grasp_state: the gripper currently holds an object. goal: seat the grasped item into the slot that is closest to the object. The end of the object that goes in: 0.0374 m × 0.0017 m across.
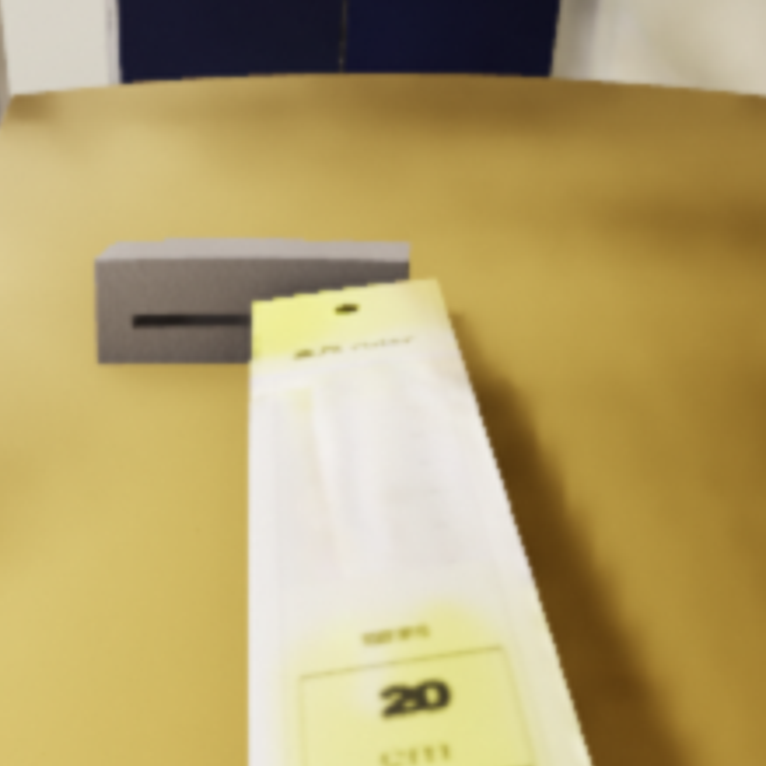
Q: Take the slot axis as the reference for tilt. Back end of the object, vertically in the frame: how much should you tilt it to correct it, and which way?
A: 8°, up
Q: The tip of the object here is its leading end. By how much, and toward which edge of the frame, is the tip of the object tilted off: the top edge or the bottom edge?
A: 8° toward the top edge
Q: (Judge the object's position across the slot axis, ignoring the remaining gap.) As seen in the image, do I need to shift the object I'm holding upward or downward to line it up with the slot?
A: downward
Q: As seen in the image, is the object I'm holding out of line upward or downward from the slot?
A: upward
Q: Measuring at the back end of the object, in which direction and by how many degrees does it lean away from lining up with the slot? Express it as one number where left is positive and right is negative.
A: -5°
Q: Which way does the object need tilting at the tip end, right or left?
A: Right
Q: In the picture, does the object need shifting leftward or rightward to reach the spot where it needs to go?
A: It needs shifting leftward.
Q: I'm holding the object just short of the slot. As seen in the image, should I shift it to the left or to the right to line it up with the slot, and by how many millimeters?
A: To the left, 25.3 mm
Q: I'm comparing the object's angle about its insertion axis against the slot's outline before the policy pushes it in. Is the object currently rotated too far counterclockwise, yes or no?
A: Yes.
